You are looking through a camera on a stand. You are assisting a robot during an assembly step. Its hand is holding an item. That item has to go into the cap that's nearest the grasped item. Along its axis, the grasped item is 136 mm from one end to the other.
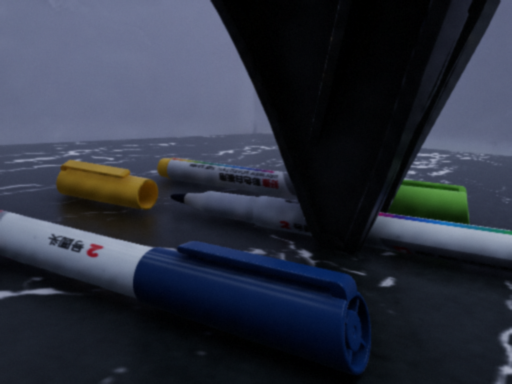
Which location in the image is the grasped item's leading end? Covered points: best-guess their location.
(170, 196)

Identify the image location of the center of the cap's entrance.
(148, 194)

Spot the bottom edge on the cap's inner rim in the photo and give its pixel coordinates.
(145, 208)

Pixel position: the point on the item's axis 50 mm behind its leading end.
(296, 216)

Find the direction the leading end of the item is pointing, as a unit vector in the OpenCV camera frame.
[-0.87, -0.12, 0.48]

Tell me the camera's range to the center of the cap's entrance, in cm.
17.4 cm

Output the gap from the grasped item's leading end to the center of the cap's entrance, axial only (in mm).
2 mm

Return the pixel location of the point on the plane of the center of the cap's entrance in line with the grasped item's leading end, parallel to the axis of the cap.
(166, 195)

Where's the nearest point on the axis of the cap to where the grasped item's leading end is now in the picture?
(152, 195)

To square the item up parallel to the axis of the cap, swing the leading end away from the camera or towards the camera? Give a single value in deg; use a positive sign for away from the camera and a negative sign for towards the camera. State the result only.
0

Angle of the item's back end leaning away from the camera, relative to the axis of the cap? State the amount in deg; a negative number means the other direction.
0

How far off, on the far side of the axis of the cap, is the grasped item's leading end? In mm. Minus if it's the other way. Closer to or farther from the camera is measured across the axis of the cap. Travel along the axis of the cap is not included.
10

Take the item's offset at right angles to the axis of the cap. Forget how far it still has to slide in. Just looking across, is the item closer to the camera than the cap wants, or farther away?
farther away

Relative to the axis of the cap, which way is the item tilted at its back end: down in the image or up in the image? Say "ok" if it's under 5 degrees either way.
ok

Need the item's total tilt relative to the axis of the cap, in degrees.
1 degree
